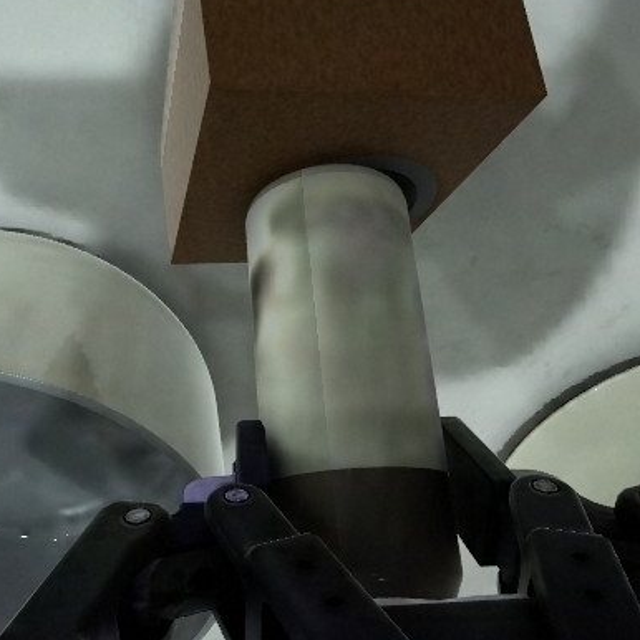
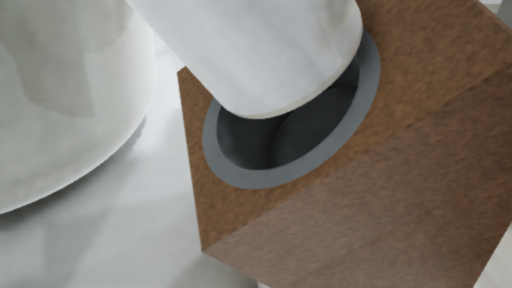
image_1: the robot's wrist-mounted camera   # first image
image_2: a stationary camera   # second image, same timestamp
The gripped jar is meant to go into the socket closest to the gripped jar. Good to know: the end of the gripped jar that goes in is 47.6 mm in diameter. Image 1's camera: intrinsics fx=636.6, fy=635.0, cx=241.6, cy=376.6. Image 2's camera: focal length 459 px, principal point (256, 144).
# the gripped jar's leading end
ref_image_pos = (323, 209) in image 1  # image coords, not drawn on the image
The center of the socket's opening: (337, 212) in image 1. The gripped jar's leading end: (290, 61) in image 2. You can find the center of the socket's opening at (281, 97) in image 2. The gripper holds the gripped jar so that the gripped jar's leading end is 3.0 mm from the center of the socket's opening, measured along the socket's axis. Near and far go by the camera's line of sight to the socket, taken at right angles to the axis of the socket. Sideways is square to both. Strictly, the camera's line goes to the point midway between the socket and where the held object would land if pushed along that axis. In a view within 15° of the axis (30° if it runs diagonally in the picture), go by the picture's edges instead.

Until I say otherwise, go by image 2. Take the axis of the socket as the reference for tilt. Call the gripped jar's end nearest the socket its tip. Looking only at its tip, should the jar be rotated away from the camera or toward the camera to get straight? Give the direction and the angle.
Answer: Away from the camera, 5°

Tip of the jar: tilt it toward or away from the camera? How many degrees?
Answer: Away, 5°

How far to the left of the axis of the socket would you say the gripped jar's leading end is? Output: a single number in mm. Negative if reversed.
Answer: -9

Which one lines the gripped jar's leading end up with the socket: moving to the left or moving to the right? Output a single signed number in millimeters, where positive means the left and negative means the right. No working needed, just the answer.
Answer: 9

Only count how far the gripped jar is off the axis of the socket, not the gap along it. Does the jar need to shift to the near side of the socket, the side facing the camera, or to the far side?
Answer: near

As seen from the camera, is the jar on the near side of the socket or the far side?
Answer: far

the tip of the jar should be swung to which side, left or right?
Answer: right

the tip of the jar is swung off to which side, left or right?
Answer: left
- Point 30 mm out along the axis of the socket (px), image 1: (352, 303)
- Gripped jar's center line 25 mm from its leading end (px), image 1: (330, 286)
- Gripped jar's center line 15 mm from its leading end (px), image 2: (264, 23)
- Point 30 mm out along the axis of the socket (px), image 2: (218, 29)
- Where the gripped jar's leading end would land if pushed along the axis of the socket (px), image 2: (295, 67)
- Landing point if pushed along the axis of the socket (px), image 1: (322, 200)

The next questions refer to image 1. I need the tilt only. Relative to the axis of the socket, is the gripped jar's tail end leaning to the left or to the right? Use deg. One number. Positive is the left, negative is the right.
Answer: 4
